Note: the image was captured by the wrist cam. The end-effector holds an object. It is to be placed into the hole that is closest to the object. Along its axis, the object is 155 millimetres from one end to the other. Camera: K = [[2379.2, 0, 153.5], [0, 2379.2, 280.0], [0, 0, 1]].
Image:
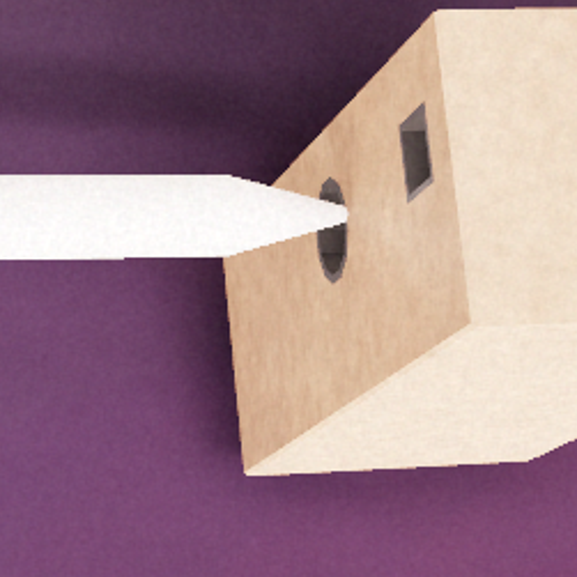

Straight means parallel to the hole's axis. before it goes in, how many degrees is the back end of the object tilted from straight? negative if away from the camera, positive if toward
+14°
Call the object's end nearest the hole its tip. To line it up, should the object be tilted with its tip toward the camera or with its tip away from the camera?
Tilt it 14° with its tip toward the camera.
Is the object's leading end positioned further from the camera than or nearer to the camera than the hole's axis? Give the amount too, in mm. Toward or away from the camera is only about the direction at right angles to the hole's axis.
nearer, 6 mm
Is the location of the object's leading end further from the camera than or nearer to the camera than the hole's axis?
nearer
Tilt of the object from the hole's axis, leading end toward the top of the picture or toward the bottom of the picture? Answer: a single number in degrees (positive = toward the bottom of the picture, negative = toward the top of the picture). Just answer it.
1
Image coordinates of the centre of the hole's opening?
[331, 230]
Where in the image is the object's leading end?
[346, 214]
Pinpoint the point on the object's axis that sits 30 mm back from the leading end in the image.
[101, 216]
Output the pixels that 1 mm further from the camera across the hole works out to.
2.7
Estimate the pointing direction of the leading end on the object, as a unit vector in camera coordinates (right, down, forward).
[0.89, -0.02, 0.46]
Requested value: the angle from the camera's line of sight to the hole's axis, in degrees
73°
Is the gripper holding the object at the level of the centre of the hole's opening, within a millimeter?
yes
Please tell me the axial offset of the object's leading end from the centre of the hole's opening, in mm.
0 mm
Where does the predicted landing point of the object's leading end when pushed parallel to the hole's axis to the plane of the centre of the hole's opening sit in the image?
[348, 214]
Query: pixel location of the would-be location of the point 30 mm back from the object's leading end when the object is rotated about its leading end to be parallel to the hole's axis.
[78, 222]
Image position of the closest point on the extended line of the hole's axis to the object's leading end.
[329, 230]
